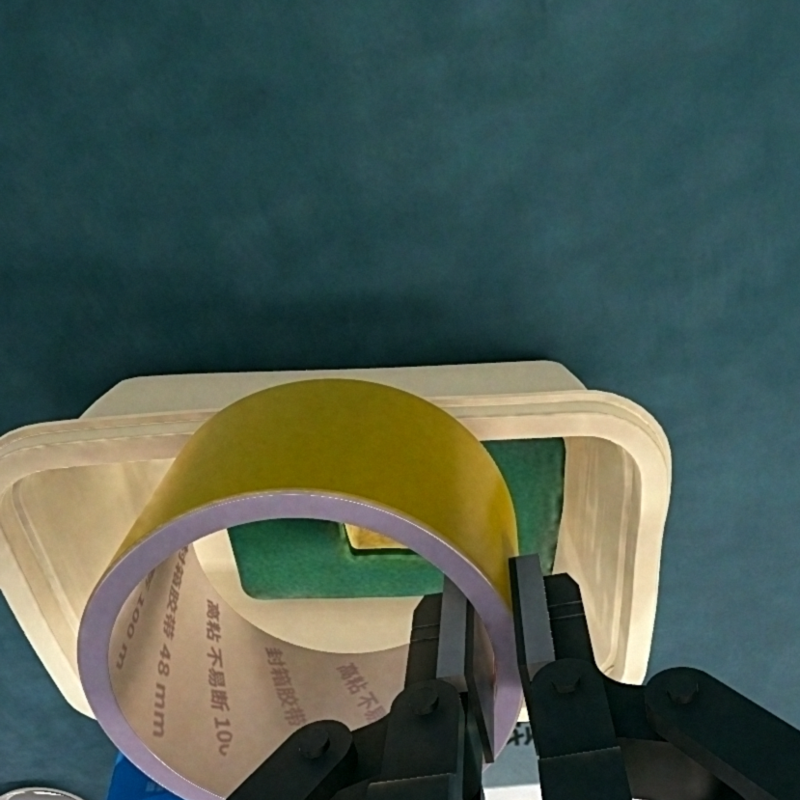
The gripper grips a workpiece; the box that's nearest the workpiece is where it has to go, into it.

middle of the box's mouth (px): [342, 599]
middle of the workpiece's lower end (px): [344, 536]
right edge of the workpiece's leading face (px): [516, 561]
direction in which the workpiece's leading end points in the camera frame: [-0.02, -0.47, 0.88]
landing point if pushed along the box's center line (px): [347, 514]
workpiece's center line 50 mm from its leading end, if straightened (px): [323, 699]
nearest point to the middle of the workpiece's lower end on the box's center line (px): [339, 622]
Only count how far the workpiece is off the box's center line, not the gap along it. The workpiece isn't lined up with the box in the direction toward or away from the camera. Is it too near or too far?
Too near
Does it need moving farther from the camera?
Yes.
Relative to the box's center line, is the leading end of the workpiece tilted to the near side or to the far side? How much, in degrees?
far side, 9.0°
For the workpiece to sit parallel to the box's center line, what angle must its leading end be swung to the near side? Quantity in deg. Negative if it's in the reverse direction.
9.0
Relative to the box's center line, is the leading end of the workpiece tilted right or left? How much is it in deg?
right, 3.6°
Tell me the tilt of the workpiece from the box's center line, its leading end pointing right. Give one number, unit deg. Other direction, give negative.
3.6
